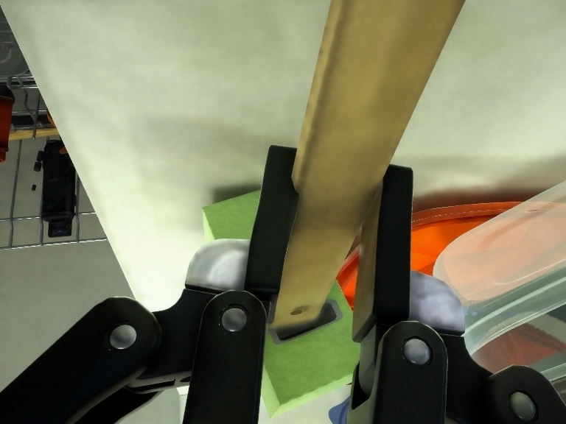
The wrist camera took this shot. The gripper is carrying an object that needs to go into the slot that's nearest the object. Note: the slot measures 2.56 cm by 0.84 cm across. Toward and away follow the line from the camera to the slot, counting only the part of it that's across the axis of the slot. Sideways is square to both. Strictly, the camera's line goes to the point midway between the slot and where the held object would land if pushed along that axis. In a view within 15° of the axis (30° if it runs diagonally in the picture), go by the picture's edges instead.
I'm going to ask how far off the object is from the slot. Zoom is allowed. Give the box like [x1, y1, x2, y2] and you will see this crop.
[200, 220, 370, 390]
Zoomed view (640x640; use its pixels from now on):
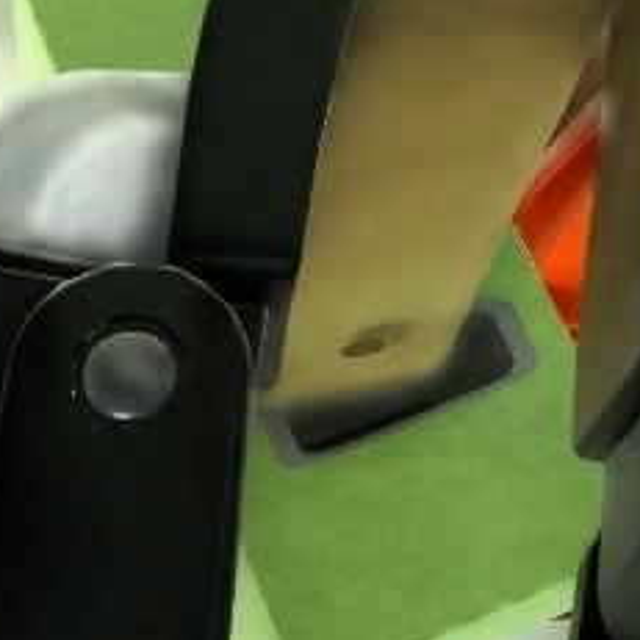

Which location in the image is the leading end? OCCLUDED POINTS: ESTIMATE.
(327, 371)

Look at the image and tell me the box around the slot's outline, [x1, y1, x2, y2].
[272, 302, 520, 460]

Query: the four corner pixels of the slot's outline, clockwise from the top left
(272, 386), (487, 302), (520, 372), (303, 460)

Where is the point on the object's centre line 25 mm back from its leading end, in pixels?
(356, 287)

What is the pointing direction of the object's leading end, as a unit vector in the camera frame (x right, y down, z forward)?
[-0.10, 0.51, 0.85]

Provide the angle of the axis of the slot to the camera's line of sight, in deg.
19

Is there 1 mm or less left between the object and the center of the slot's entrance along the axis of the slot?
Yes

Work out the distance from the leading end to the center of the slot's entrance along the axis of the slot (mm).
0.4

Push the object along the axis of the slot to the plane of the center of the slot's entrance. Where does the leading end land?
(327, 372)

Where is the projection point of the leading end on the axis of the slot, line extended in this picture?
(398, 378)

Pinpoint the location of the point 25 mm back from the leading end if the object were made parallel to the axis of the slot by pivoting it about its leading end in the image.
(357, 293)

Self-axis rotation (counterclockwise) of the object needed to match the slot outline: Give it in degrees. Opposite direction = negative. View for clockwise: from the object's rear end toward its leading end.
12

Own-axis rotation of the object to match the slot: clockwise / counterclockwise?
Counterclockwise

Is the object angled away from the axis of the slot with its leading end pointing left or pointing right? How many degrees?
1° right

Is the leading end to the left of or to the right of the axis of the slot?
Left

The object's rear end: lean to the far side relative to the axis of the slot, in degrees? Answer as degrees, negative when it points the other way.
1

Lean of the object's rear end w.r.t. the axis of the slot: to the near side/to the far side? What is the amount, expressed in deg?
1° to the far side

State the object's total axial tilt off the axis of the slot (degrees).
1
